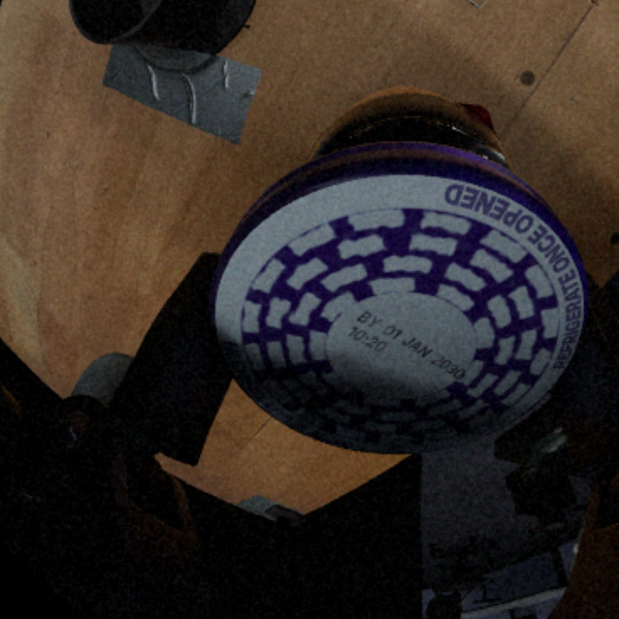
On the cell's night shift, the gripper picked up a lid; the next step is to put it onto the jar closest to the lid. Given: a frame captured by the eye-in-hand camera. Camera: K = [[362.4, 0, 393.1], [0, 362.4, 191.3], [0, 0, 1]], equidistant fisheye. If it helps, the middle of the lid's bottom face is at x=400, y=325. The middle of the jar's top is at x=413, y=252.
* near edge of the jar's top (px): x=408, y=122
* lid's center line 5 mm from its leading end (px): x=401, y=343
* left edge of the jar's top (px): x=289, y=255
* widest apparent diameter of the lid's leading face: 352 px
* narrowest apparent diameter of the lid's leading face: 285 px
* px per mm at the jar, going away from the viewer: 3.7
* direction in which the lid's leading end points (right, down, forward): [-0.01, -0.33, 0.94]
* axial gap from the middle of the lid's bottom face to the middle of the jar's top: 24 mm
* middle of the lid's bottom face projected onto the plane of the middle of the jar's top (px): x=399, y=261

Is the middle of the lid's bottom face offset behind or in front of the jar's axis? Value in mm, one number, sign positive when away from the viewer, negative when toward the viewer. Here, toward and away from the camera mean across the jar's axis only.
+2

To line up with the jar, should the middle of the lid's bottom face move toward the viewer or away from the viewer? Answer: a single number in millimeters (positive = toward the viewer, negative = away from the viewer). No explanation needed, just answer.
+2

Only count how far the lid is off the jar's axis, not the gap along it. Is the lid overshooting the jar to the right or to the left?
left

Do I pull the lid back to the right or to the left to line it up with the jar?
right

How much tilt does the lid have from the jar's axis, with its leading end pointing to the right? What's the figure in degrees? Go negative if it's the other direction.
-1.4

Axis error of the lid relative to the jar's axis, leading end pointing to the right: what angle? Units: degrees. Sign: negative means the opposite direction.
-1.4
